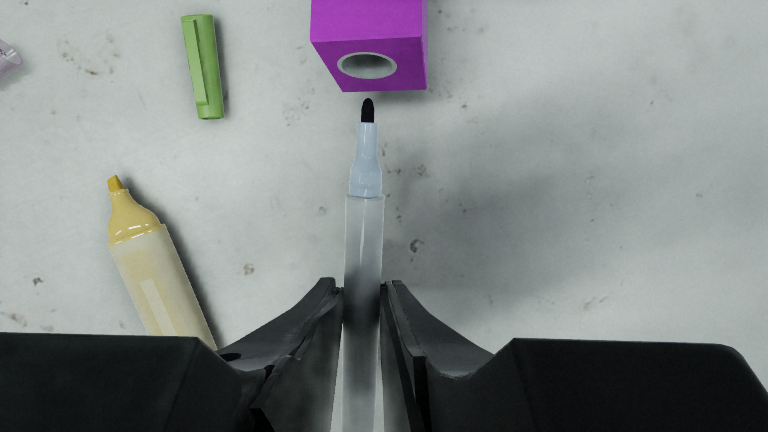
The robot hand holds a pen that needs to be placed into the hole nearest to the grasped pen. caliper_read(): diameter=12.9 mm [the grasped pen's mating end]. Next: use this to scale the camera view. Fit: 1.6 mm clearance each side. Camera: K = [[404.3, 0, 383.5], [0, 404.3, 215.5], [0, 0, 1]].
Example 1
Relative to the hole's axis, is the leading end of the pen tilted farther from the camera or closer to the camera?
Closer
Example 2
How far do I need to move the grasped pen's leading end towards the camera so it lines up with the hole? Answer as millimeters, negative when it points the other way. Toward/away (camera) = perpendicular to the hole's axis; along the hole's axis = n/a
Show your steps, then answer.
Leading end at (368, 98), hole at (367, 66)
Gap along the axis ≈ 9.2 mm
Pushed straight in, it lands at (369, 69)
Its miss has a component of 3.3 px farther from the camera
Scale that way ≈ 1.4 px/mm
Offset = 3.3 / 1.4 = 2.4 mm
Answer: 2.4
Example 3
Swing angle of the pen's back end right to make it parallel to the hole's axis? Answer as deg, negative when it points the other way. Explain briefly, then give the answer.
Leading end at (368, 98)
50 mm back along its center line: (363, 248)
If it were straight, that would be at (363, 256)
The difference has a component of 0.5 px left
At about 3.06 px/mm, that's 0.5 / 3.06 = 0.2 mm
Its back end leans asin(0.2 / 50) = 0° that way
Answer: 0
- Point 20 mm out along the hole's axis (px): (365, 129)
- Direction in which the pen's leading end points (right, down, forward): [0.04, -0.97, -0.24]
